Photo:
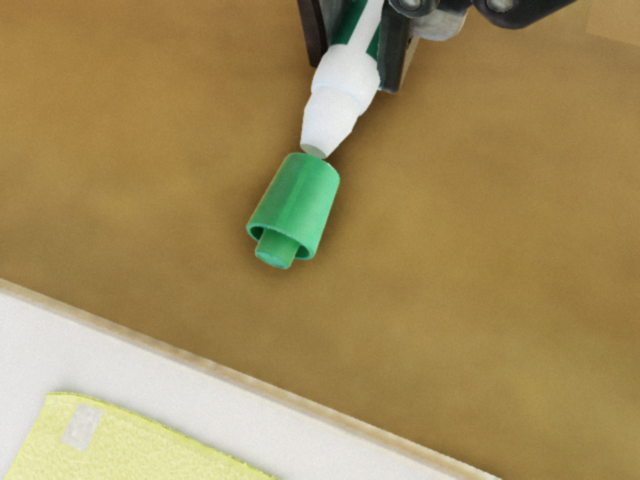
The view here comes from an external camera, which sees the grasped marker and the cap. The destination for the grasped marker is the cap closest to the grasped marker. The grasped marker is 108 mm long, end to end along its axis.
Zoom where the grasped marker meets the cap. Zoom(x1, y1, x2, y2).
zoom(190, 0, 390, 200)
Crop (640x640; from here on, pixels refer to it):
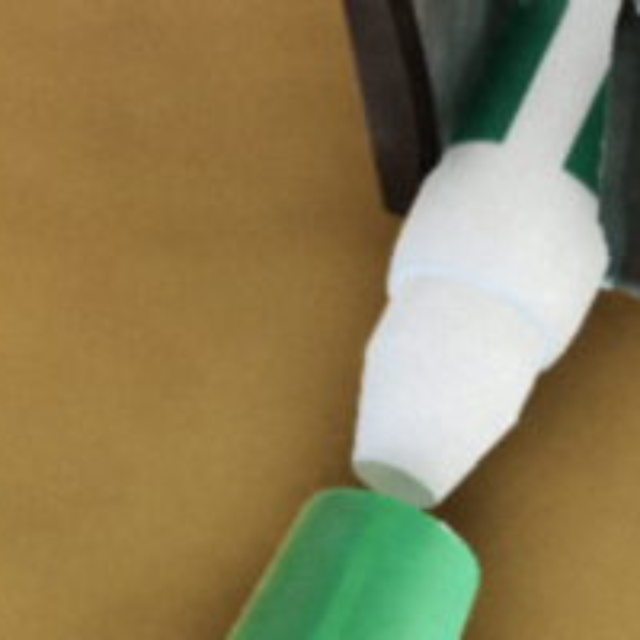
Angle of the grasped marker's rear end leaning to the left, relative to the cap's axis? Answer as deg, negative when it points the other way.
0
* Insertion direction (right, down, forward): [-0.37, 0.87, -0.32]
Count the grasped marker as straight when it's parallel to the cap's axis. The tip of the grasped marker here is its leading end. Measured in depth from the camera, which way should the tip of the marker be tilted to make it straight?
Toward the camera
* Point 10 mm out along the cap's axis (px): (435, 449)
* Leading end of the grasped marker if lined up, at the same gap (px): (414, 495)
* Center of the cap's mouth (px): (392, 543)
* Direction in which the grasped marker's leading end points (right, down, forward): [-0.40, 0.90, -0.18]
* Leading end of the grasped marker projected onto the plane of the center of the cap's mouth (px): (372, 532)
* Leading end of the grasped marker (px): (394, 484)
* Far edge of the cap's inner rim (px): (377, 575)
